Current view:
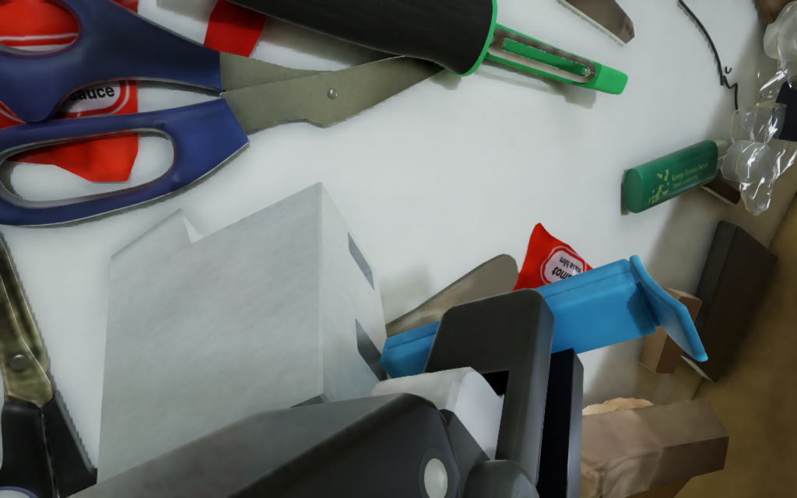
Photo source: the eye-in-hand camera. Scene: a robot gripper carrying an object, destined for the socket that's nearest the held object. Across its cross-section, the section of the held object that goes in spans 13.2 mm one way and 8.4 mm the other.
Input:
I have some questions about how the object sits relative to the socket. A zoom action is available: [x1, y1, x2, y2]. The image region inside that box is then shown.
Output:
[320, 190, 620, 490]
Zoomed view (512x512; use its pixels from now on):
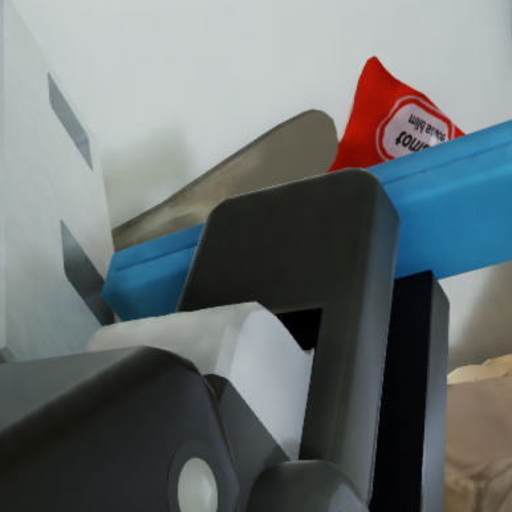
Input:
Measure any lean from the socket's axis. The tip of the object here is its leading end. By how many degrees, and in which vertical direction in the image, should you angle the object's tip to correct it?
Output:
5° down
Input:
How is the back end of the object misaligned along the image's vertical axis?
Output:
Tilted down
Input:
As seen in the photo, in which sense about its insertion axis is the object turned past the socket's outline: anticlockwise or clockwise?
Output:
clockwise
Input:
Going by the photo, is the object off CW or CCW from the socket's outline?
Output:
It's off 6° CW.
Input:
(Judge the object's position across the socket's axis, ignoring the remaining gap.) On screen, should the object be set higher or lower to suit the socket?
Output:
higher
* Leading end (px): (131, 305)
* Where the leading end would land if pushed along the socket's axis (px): (111, 313)
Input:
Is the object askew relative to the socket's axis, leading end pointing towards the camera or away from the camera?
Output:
Away
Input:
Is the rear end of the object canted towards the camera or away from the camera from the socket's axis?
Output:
Towards
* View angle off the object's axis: 59°
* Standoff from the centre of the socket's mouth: 2.9 mm
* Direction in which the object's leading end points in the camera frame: [-0.83, 0.34, 0.44]
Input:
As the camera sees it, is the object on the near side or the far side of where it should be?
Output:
the far side
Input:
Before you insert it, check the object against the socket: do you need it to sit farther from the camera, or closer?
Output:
Closer
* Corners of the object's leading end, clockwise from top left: (110, 250), (160, 313), (151, 359), (98, 296)
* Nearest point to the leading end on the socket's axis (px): (108, 274)
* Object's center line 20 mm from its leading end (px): (263, 266)
